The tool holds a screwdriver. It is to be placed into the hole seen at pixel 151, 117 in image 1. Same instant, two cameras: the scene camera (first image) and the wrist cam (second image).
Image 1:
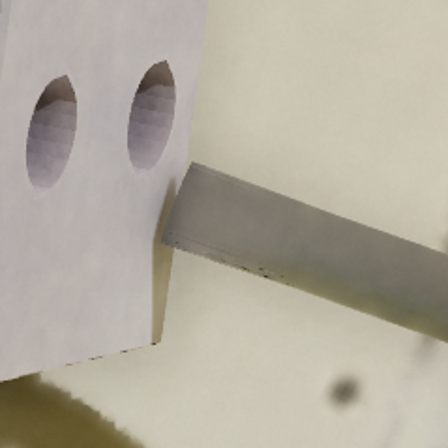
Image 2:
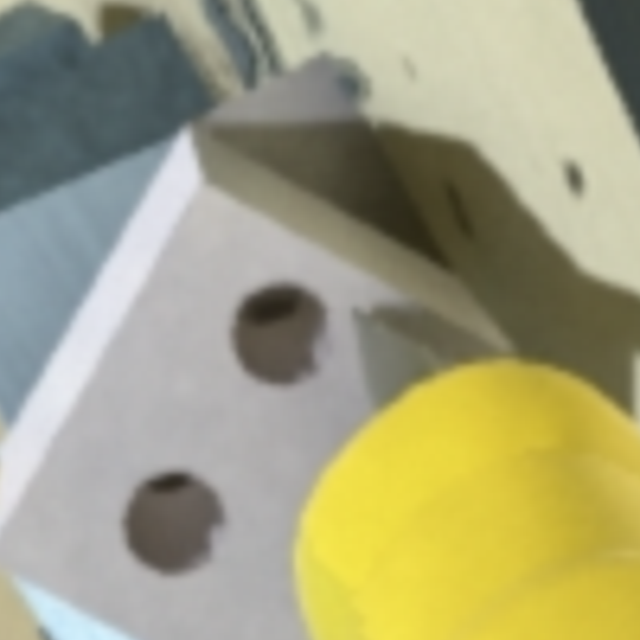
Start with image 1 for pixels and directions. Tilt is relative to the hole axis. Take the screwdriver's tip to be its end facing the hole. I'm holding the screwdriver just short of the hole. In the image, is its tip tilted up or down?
Up
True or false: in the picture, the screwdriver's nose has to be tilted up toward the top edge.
False
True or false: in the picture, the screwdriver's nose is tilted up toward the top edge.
True
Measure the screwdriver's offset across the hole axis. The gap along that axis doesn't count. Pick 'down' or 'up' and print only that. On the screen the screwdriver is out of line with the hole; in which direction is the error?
down
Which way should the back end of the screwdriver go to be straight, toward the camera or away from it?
Away from the camera, by 4°.
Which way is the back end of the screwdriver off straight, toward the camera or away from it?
Toward the camera, by 4°.
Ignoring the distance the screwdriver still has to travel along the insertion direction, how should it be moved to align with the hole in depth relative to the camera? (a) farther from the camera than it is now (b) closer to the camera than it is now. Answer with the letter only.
b
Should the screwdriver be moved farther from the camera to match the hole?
No
